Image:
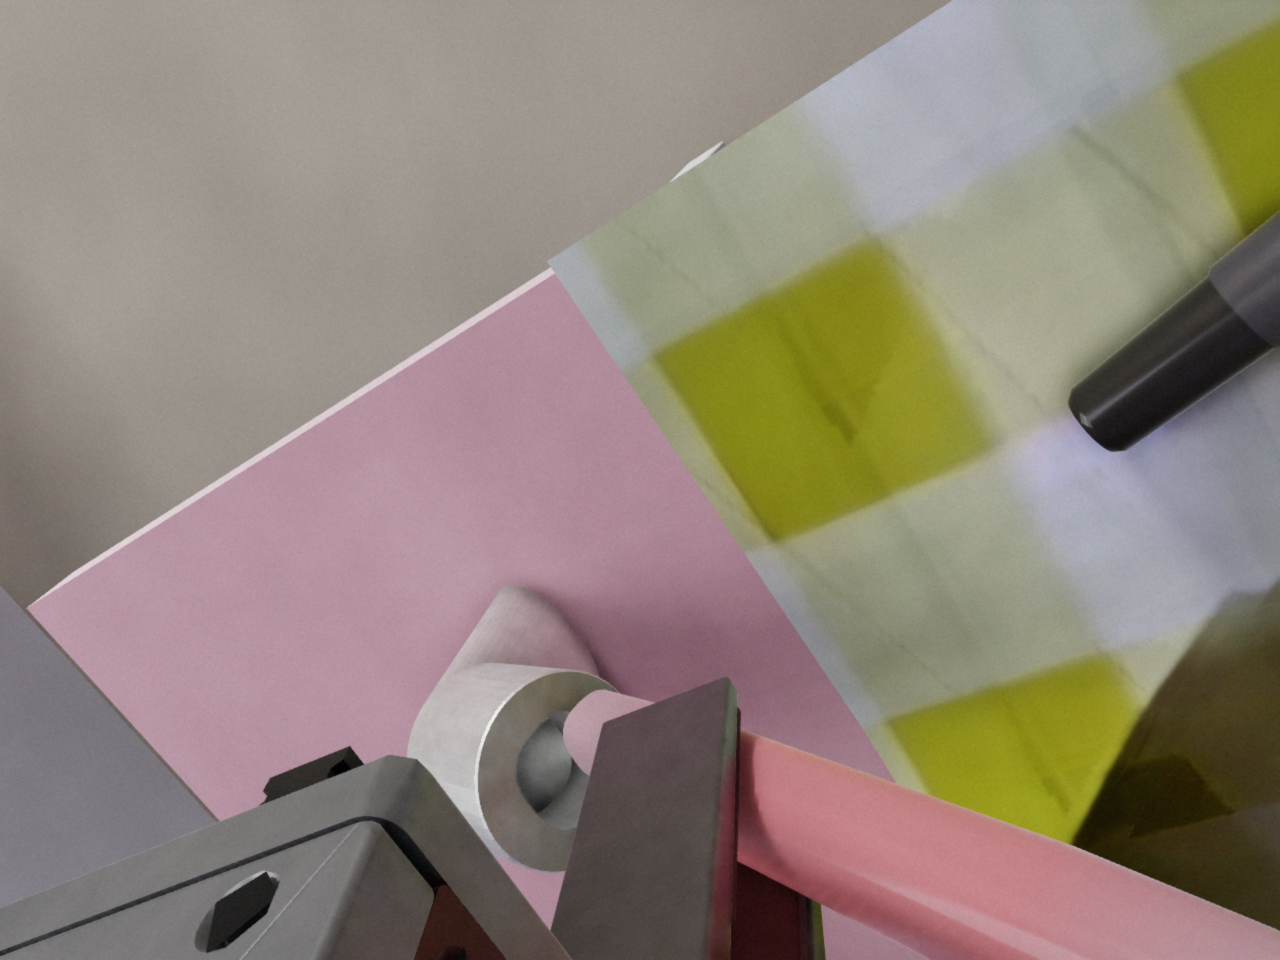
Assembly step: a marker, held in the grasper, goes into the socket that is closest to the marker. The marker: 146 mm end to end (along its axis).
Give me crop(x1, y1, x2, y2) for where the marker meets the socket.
crop(400, 460, 840, 900)
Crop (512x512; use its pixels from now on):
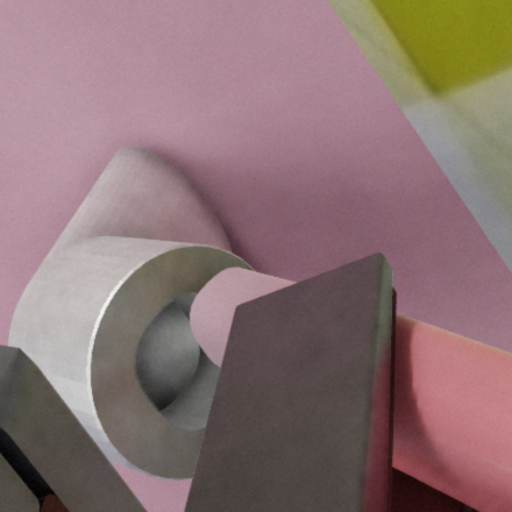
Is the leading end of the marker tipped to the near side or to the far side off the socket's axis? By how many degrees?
0.0°
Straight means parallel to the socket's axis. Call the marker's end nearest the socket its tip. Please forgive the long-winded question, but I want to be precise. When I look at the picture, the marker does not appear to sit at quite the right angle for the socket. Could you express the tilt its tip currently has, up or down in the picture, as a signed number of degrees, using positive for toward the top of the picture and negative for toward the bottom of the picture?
+7.2°
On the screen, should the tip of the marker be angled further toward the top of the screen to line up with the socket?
No
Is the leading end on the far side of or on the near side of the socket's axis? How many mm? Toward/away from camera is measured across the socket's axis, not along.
near side, 6.8 mm
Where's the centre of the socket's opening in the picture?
(192,361)
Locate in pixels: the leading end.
(228,316)
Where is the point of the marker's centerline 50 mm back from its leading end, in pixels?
(430,402)
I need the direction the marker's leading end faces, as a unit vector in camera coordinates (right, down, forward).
[-0.55, -0.03, 0.84]
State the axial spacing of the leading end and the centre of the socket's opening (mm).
18.8 mm
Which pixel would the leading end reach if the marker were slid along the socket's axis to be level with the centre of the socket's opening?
(169,306)
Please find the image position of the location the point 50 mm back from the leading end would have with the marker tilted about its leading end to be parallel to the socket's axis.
(440,353)
